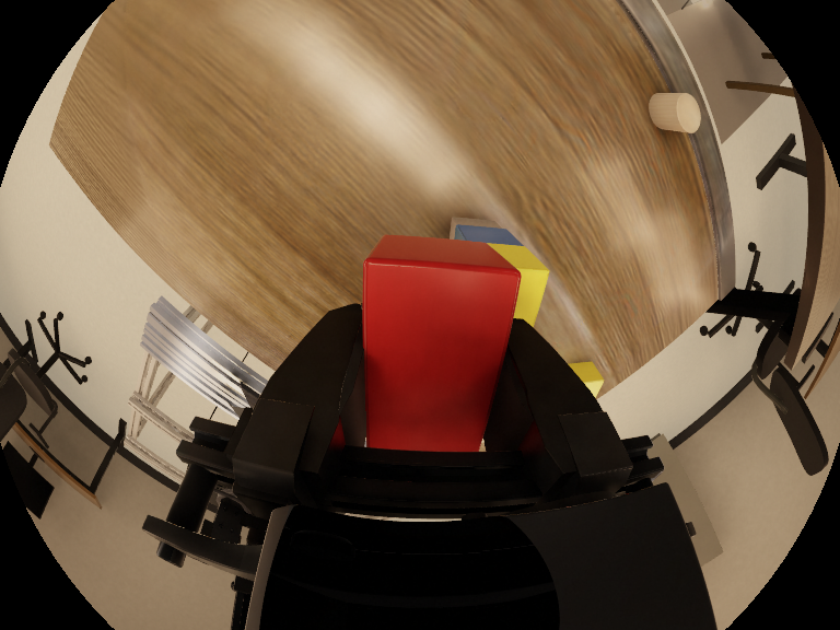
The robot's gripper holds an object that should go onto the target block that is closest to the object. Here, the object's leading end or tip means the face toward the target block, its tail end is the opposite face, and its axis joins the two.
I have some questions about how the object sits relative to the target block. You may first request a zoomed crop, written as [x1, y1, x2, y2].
[270, 60, 730, 520]
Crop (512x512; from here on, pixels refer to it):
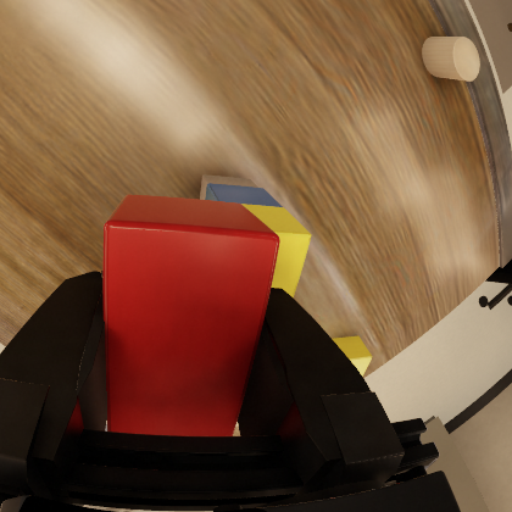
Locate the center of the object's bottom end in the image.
[174, 306]
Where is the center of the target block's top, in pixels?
[258, 304]
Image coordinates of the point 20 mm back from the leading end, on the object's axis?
[177, 345]
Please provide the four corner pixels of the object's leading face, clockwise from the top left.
[124, 193], [244, 203], [212, 389], [120, 385]
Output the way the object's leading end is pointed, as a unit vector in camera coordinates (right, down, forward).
[-0.01, -0.40, 0.92]
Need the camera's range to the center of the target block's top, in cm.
13.1 cm
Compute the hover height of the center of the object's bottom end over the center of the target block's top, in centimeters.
2.39
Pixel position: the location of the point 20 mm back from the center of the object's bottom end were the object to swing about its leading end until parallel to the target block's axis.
[180, 356]
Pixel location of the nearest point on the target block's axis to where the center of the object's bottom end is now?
[277, 346]
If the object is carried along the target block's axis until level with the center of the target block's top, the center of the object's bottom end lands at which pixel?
[170, 264]
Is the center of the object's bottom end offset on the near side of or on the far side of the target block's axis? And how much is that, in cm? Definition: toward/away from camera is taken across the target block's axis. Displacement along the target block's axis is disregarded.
2.84 cm to the near side
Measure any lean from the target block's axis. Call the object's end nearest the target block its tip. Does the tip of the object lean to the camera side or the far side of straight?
It leans to the far side, by 9°.
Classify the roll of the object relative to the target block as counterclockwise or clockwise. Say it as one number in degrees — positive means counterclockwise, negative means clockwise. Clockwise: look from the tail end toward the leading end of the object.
-1
